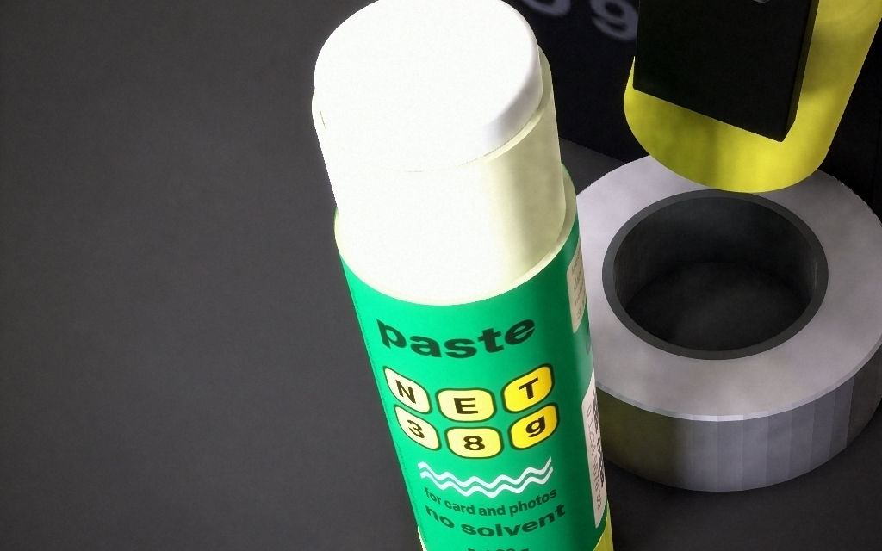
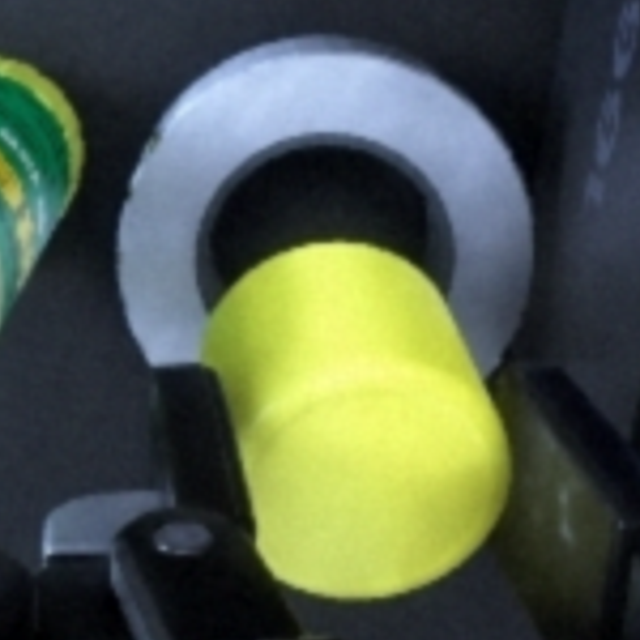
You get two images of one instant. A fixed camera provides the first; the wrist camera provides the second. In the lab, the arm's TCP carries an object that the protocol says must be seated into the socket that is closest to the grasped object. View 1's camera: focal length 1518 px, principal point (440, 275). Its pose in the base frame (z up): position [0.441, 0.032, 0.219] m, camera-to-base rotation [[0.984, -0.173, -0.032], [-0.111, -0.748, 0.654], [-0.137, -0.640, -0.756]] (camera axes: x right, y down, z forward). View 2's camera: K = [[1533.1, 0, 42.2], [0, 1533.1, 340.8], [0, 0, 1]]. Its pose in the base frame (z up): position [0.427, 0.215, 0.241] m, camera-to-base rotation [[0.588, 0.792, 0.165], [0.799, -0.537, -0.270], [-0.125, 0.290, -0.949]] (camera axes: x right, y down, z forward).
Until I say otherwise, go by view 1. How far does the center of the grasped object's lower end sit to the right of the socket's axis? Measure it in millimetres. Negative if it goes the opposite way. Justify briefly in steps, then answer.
Leading end at (726, 117), socket at (713, 270)
Gap along the axis ≈ 37.9 mm
Pushed straight in, it lands at (725, 281)
Its miss has a component of 12.0 px right
Scale that way ≈ 6.1 px/mm
Offset = 12.0 / 6.1 = 2.0 mm
Answer: +2.0
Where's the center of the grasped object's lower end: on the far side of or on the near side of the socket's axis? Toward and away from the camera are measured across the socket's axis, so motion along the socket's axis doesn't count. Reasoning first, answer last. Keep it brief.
View 1: leading end at (726, 117), socket at (713, 270)
View 2: leading end at (326, 356), socket at (323, 260)
Let g be the gap along the axis, d the offset away from view 1's camera, and s the offset to the right in view 1
s ≈ 2.0 mm
In view 1 it looks 22.6 mm out along the axis: 0.64 g + 0.77 d = 22.6
In view 2 it looks -1.9 mm across the axis (right is positive): 0.99 d + 0.16 s = -1.9
Solving: g = 38.0 mm, d = -2.2 mm
Answer: near side
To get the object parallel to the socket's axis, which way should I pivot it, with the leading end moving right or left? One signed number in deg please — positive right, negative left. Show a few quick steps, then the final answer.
Leading end at (726, 117)
10 mm back along its center line: (743, 66)
If it were straight, that would be at (727, 66)
The difference has a component of 16.6 px right
At about 7.16 px/mm, that's 16.6 / 7.16 = 2.3 mm
Its tail end leans asin(2.3 / 10) = 13° that way, so its leading end points left
Answer: +13
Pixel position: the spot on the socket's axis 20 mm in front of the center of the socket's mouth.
(713, 189)
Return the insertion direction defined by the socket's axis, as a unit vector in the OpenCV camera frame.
[0.14, 0.64, 0.76]
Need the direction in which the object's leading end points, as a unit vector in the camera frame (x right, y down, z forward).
[-0.10, 0.64, 0.76]
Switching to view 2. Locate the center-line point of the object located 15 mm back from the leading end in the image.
(347, 420)
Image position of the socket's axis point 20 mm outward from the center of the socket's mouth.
(330, 296)
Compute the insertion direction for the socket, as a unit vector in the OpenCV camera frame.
[0.12, -0.29, 0.95]
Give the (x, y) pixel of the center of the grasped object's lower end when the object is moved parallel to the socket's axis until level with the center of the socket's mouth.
(313, 278)
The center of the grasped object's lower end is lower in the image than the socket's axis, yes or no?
yes
